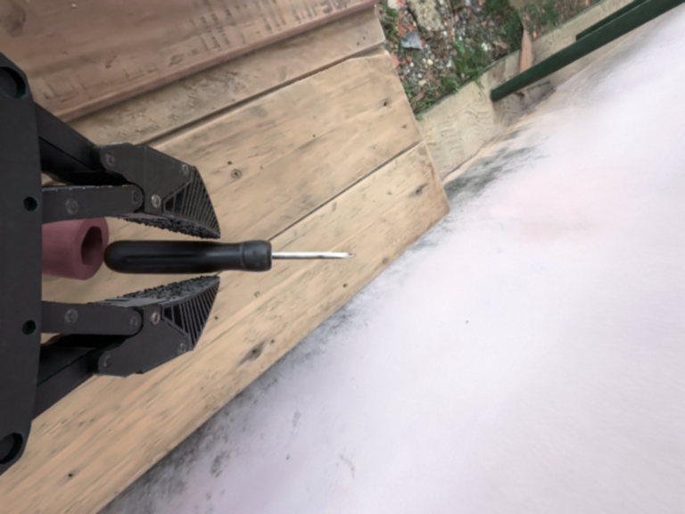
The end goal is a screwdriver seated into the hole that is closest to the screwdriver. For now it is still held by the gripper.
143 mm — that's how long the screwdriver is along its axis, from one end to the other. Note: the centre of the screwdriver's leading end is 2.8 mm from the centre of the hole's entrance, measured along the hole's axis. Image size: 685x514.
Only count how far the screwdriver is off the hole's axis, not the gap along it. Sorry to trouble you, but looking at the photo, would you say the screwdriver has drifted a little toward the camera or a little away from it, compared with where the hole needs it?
away
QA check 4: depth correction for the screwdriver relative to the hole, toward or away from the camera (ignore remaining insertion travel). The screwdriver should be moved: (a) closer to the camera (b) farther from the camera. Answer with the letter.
a
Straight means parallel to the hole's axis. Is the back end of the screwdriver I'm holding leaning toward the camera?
Yes.
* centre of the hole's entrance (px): (92, 246)
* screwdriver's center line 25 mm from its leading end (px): (154, 256)
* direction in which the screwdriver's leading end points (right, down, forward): [-0.98, 0.00, -0.18]
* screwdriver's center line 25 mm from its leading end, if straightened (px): (154, 263)
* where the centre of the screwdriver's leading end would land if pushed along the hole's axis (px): (99, 255)
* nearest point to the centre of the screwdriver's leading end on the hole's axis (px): (98, 247)
